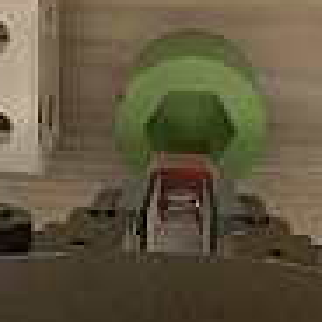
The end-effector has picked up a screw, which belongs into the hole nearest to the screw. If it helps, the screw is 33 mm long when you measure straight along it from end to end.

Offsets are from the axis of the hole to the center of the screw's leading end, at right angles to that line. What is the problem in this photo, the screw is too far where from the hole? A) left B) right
A
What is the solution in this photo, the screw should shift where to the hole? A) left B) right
B
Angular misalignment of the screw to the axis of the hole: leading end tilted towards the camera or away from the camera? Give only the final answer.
away
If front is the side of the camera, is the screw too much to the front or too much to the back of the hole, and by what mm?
Too much to the back, 8.1 mm.
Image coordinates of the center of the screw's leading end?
[181, 190]
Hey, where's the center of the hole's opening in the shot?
[190, 130]
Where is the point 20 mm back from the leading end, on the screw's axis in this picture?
[179, 221]
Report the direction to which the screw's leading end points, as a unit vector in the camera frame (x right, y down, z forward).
[0.04, -0.13, 0.99]
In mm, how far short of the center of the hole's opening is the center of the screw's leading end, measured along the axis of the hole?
Hard to tell from this far: probably 16 to 37 mm. A closer look would settle it.
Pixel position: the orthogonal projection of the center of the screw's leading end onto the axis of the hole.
[189, 165]
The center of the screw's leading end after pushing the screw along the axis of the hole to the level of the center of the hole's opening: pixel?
[182, 153]
